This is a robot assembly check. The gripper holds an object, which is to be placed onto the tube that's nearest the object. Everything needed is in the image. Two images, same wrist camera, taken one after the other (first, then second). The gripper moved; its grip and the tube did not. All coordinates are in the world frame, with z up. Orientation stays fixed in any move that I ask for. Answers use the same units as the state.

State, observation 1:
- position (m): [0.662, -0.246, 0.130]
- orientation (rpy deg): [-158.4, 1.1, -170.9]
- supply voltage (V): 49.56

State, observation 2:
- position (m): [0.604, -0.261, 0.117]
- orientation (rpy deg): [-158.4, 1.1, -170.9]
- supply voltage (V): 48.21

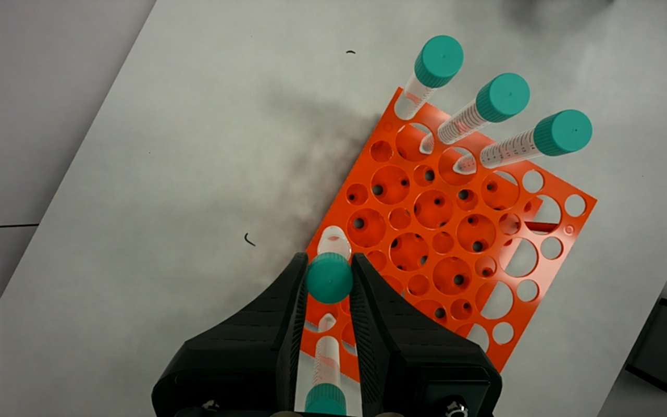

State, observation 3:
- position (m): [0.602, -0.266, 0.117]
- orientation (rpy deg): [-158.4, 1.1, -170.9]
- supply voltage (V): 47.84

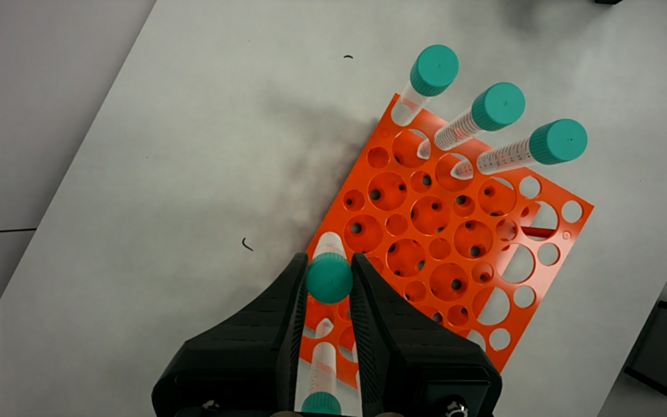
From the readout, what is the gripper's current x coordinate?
0.602
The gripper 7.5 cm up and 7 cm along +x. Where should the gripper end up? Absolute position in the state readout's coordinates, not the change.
[0.672, -0.266, 0.192]
